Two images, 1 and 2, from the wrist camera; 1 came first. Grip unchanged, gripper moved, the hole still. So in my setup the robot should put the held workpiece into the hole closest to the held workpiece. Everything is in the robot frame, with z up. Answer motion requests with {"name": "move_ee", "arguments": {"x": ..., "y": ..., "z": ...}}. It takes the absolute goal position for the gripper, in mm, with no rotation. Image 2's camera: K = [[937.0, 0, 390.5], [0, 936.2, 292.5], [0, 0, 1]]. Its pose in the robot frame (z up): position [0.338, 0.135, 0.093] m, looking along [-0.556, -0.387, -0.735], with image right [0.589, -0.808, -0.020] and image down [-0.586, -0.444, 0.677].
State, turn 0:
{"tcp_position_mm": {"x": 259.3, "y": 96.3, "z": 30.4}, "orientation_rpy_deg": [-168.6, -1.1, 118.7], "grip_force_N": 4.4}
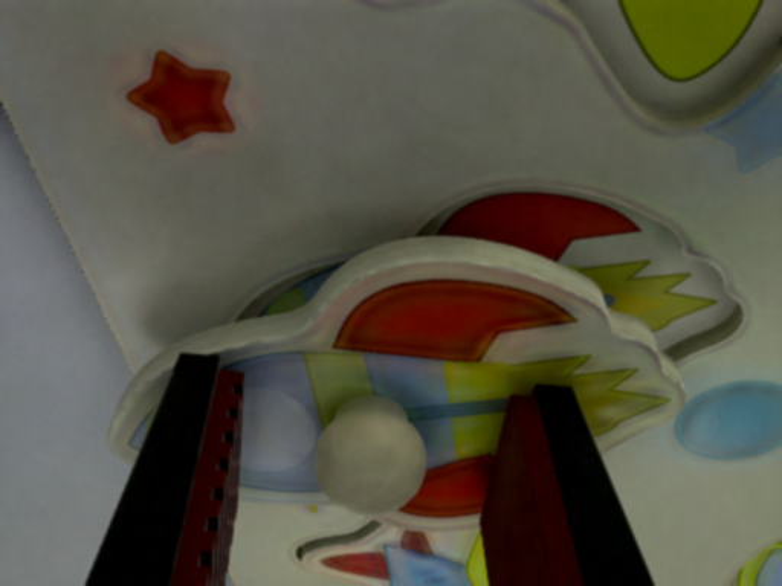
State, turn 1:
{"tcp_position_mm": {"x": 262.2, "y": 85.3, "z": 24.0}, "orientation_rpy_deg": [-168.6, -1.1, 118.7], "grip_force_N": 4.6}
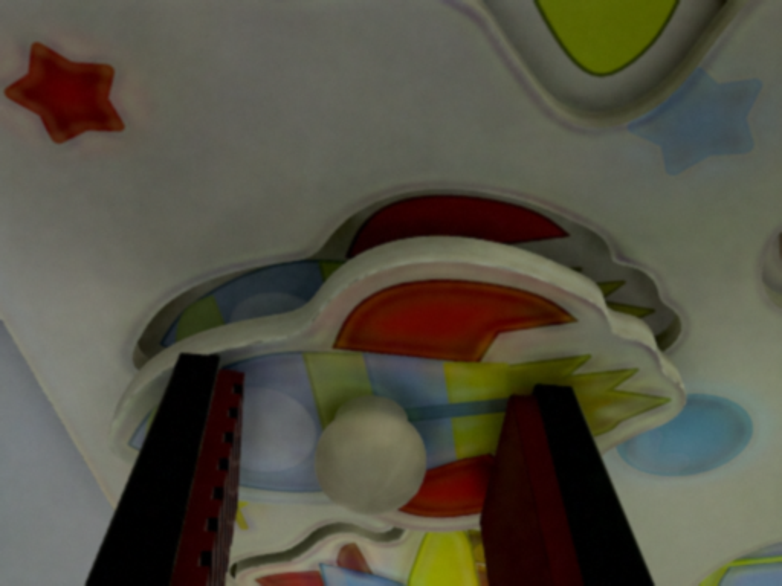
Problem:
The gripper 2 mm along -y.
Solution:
{"name": "move_ee", "arguments": {"x": 262.2, "y": 83.3, "z": 24.0}}
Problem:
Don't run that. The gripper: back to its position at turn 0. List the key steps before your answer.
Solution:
Now at {"x": 262.2, "y": 85.3, "z": 24.0}
Move by {"x": -2.9, "y": 11.0, "z": 6.4}
x: 262.2 - 2.9 = 259.3
y: 85.3 + 11.0 = 96.3
z: 24.0 + 6.4 = 30.4
So: {"name": "move_ee", "arguments": {"x": 259.3, "y": 96.3, "z": 30.4}}
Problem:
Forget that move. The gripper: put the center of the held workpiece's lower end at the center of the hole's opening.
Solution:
{"name": "move_ee", "arguments": {"x": 263.4, "y": 84.9, "z": 15.9}}
